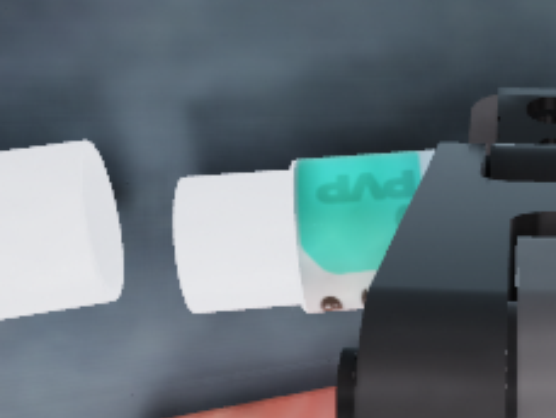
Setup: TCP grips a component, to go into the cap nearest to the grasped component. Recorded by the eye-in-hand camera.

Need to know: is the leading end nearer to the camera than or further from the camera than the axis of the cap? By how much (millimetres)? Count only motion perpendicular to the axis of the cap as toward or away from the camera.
Further, 1.4 mm
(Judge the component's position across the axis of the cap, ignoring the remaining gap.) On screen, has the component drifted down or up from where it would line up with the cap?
Down
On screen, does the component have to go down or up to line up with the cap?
Up
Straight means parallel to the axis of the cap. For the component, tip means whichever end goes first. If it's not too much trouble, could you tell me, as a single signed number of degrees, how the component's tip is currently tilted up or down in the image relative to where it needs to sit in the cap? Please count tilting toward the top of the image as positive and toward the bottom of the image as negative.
+4°
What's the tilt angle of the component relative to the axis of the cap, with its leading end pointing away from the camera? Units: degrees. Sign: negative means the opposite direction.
4
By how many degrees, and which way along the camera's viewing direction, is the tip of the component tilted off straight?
4° away from the camera
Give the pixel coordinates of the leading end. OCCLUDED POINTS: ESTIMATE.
(189, 245)
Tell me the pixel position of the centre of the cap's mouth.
(102, 220)
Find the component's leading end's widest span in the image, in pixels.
136 px
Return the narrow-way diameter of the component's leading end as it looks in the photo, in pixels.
28 px
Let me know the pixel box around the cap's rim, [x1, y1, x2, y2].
[81, 150, 121, 290]
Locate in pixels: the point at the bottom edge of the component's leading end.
(195, 312)
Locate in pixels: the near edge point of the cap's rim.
(86, 221)
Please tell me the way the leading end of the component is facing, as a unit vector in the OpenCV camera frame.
[-0.99, 0.08, -0.11]
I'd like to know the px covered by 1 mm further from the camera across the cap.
1.5
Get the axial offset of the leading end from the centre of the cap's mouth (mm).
11.1 mm
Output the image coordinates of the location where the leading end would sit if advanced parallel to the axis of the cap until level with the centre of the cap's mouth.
(111, 257)
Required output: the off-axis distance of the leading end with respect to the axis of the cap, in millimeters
5.6 mm
